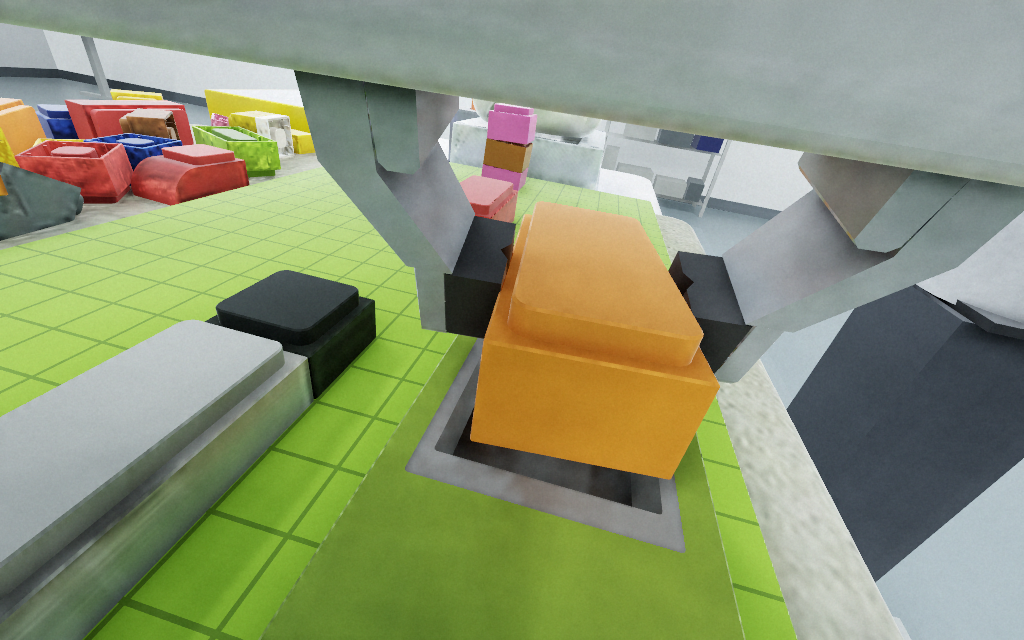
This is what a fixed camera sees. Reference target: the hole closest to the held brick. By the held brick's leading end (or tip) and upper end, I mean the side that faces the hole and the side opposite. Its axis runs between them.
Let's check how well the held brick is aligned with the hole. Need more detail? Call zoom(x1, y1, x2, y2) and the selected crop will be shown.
zoom(320, 180, 750, 610)
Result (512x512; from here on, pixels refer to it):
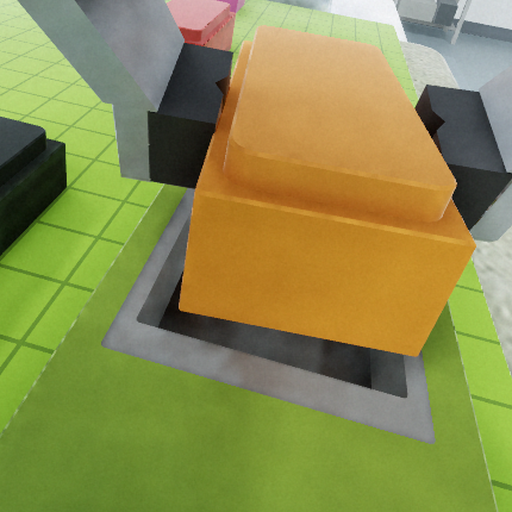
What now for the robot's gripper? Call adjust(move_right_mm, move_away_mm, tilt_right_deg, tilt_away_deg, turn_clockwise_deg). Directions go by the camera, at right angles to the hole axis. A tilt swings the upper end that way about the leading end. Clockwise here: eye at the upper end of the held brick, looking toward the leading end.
adjust(0.4, -0.1, 0, -1, 6)
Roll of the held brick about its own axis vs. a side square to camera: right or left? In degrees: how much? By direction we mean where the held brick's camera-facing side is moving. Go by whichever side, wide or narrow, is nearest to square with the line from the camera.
Right, 8.7 deg
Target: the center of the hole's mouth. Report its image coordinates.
(294, 211)
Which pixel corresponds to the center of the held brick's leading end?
(295, 199)
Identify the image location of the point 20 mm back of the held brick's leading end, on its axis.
(321, 101)
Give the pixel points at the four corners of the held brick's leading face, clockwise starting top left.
(230, 116), (358, 139), (418, 358), (177, 311)
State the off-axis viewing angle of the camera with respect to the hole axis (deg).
55.4 deg
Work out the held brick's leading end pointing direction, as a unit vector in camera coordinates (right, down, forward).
[-0.15, 0.85, 0.50]
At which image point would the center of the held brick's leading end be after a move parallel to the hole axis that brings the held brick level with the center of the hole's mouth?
(292, 210)
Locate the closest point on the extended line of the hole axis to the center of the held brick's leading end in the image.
(296, 200)
